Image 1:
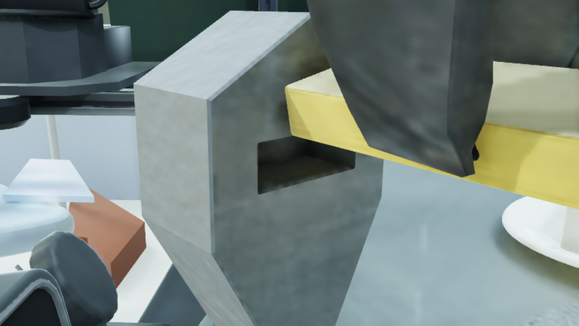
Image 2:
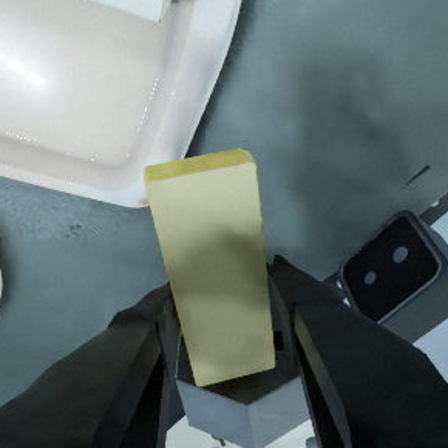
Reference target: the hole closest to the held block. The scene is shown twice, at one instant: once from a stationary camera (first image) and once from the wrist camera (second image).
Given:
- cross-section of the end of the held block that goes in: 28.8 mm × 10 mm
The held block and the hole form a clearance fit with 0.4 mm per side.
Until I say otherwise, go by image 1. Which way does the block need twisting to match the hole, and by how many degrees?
Clockwise, 12°

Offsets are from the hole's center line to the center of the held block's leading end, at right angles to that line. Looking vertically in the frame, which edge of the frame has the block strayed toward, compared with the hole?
The top edge
